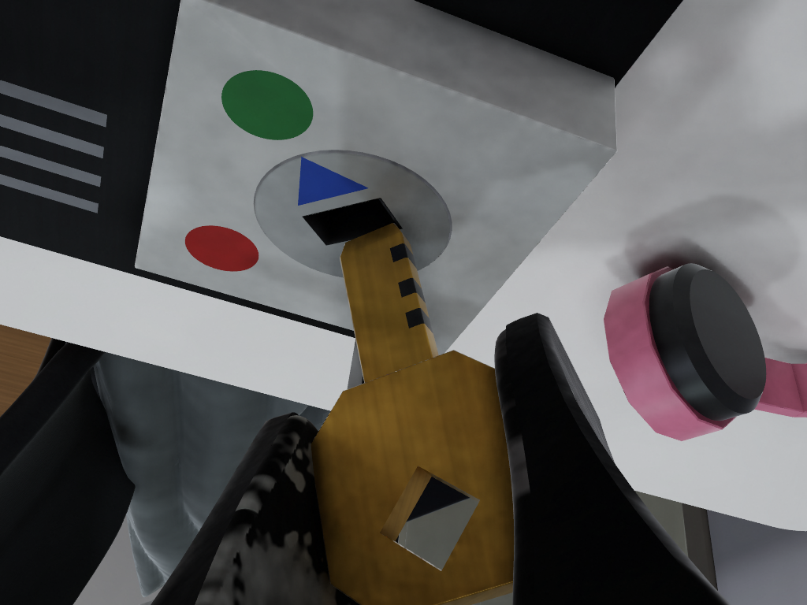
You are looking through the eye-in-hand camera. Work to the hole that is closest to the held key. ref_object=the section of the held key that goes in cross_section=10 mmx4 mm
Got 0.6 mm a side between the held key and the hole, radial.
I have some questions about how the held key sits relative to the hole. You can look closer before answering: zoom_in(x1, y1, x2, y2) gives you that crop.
zoom_in(220, 160, 510, 450)
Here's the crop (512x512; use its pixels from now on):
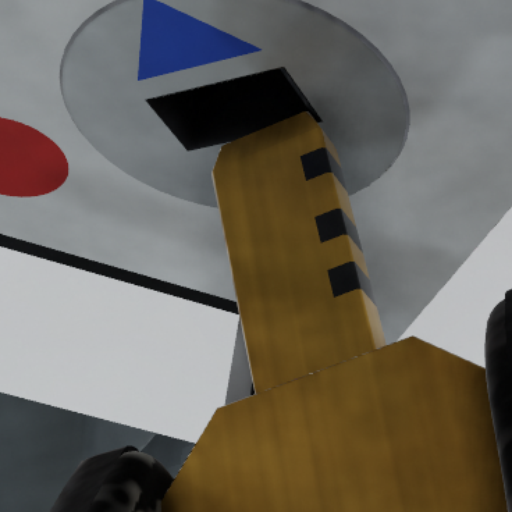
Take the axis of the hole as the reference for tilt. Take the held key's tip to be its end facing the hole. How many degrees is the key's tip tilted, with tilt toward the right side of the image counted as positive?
-18°
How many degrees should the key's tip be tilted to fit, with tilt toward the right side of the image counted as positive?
18°
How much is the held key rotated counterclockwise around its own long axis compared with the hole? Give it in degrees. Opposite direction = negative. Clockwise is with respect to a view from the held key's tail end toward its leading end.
-4
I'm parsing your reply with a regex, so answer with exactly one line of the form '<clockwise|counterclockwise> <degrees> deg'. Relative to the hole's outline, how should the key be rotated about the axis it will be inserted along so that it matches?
counterclockwise 4 deg
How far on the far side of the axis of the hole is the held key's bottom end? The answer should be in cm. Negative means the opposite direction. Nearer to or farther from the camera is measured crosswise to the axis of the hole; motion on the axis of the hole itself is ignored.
-0.09
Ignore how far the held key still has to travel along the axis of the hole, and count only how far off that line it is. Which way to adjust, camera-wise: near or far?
Far.
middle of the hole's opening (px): (233,110)
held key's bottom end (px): (267,132)
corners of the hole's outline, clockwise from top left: (155,102), (280,73), (312,118), (190,145)
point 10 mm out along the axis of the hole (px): (216,205)
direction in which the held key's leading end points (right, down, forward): [-0.20, -0.83, 0.52]
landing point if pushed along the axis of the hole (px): (271,110)
